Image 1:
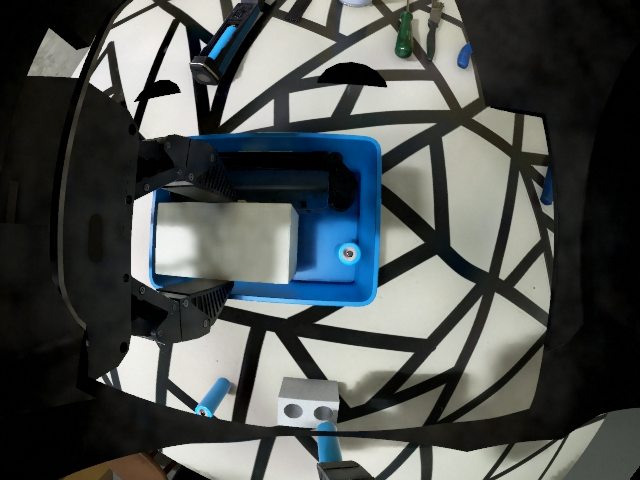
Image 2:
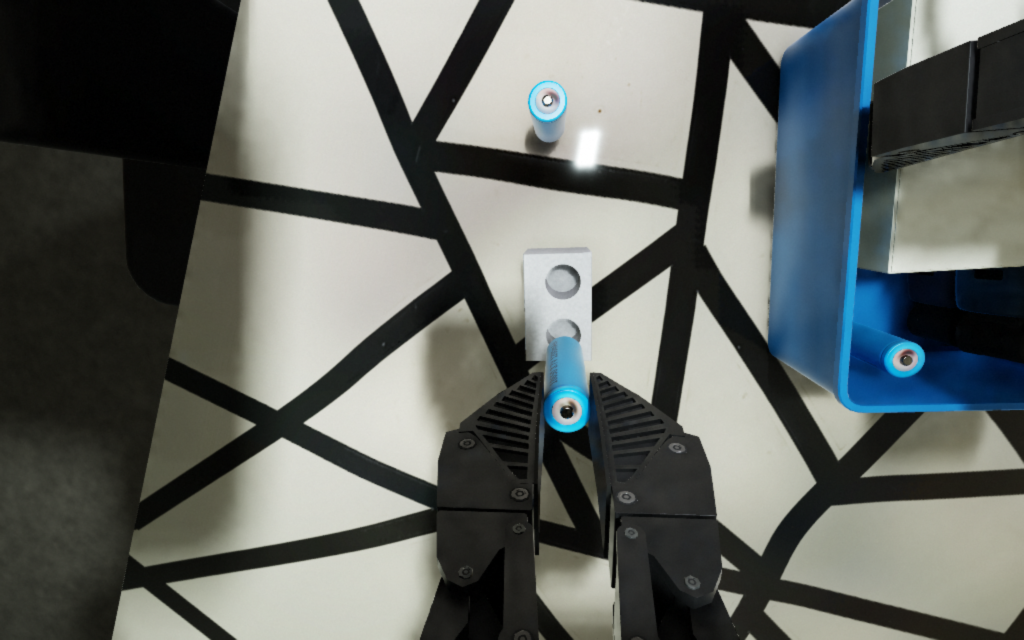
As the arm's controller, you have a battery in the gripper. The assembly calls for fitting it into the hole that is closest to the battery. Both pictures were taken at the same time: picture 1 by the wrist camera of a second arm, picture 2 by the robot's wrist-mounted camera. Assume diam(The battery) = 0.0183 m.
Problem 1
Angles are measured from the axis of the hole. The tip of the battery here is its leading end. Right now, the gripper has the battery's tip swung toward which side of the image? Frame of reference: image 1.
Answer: Left
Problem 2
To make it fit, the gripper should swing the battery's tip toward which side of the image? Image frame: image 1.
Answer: Right
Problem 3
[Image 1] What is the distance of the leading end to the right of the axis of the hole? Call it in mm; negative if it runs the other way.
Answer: +3
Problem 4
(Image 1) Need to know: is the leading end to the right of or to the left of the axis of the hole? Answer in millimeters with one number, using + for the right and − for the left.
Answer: +3
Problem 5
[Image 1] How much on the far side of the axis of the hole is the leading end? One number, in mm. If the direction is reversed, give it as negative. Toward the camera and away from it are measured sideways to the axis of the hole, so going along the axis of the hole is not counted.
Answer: 0
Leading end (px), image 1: (326, 428)
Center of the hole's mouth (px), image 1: (323, 413)
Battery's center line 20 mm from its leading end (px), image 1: (328, 442)
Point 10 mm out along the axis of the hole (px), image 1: (323, 419)
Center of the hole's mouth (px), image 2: (563, 335)
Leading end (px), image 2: (564, 353)
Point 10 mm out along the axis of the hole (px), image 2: (563, 339)
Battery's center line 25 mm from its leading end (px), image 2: (565, 371)
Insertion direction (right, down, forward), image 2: [0.09, -0.21, 0.97]
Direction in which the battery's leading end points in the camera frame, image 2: [0.09, -0.27, 0.96]
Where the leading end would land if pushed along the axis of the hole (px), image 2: (563, 340)
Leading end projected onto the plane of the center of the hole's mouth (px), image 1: (325, 413)
